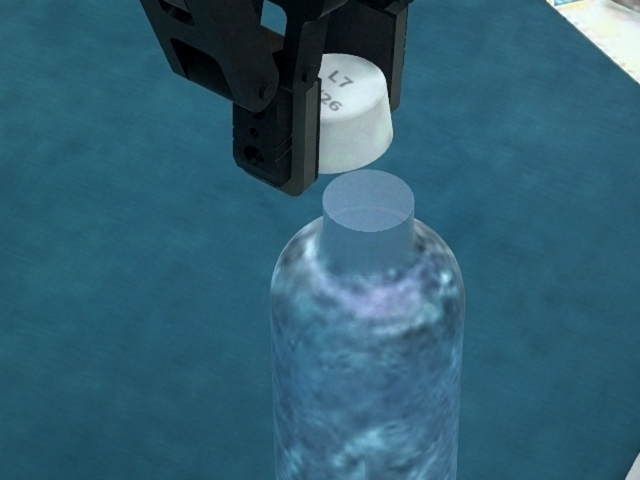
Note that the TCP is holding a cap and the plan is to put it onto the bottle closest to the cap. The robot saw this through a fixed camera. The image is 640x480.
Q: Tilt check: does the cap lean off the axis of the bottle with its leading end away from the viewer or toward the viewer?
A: toward
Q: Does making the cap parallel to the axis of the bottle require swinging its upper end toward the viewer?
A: yes
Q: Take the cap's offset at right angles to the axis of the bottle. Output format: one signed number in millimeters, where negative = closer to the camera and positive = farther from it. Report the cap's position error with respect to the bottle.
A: -11
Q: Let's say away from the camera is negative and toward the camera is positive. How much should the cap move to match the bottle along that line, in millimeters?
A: -11 mm
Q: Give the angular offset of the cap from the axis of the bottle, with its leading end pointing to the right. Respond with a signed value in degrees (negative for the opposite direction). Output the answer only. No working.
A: +6
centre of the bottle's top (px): (368, 200)
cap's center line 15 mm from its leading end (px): (328, 92)
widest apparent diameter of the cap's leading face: 119 px
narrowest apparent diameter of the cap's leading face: 69 px
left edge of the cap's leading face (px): (274, 142)
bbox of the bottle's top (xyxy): [322, 169, 414, 231]
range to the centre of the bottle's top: 61.6 cm
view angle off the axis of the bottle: 47 degrees
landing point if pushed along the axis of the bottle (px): (332, 225)
